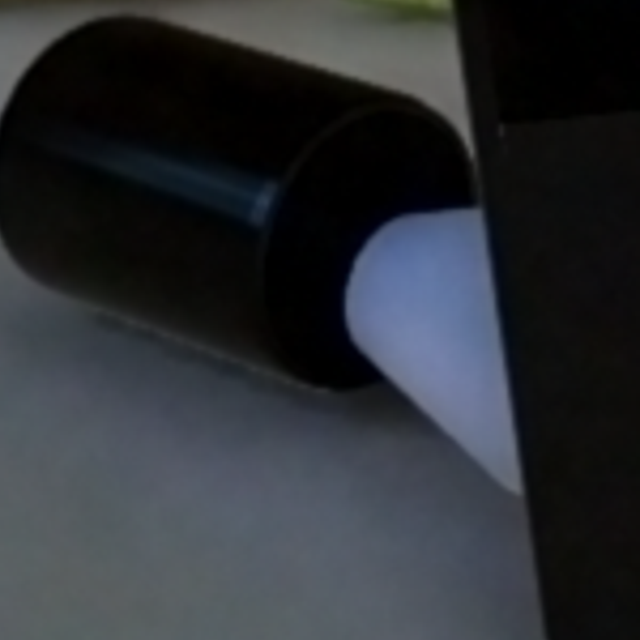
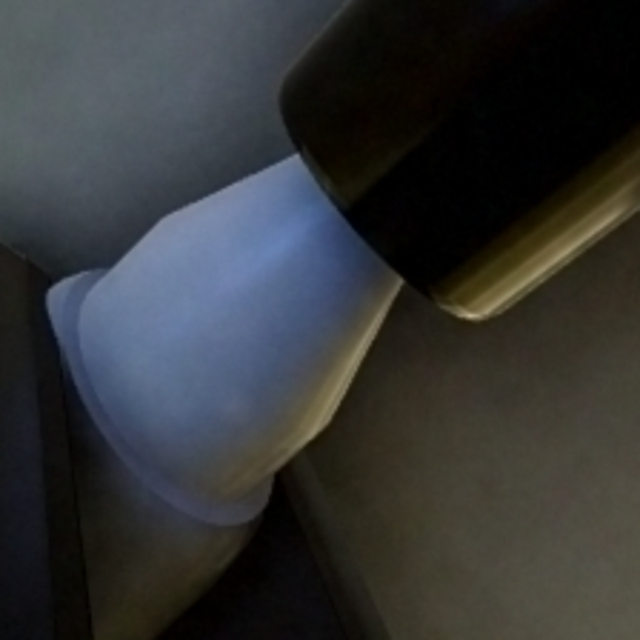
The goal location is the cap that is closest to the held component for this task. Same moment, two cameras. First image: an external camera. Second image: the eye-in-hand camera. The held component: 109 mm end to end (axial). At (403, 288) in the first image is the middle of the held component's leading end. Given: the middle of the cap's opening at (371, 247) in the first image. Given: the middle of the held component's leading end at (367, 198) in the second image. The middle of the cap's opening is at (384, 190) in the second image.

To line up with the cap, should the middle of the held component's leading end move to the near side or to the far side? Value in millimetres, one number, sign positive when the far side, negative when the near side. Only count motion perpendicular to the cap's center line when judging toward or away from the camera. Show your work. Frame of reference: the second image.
The second image: leading end at (367, 198), cap at (384, 190)
The first image: leading end at (403, 288), cap at (371, 247)
Let g be the gap along the axis, d the offset away from the second image's camera, and s the offset downward in the second image
s ≈ -0.4 mm
In the second image it looks 1.0 mm out along the axis: 0.96 g - 0.28 d = 1.0
In the first image it looks 2.1 mm out along the axis: 0.77 g + 0.51 d + 0.4 s = 2.1
Solving: g = 1.6 mm, d = 2.0 mm
Answer: -2.0
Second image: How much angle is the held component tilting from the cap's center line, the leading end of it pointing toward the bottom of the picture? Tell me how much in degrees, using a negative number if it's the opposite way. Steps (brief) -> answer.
Leading end at (367, 198)
20 mm back along its center line: (128, 426)
If it were straight, that would be at (129, 421)
The difference has a component of 3.2 px toward the bottom of the picture
At about 17.77 px/mm, that's 3.2 / 17.77 = 0.2 mm
Its back end leans asin(0.2 / 20) = 1° that way, so its leading end points toward the top of the picture
Answer: -1
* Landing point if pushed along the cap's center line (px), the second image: (387, 178)
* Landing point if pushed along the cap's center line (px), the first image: (378, 279)
